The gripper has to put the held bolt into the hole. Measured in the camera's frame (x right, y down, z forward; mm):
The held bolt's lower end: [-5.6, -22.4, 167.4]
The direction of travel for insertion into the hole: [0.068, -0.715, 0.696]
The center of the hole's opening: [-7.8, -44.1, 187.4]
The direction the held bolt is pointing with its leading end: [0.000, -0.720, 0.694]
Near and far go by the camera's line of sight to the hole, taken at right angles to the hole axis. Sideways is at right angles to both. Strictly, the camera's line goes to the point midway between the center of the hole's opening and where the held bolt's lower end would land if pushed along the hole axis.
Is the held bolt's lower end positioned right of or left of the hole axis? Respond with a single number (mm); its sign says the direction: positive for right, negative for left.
4

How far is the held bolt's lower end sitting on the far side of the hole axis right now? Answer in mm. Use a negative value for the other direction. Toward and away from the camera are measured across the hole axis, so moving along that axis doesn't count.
0

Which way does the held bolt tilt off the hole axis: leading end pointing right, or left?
left
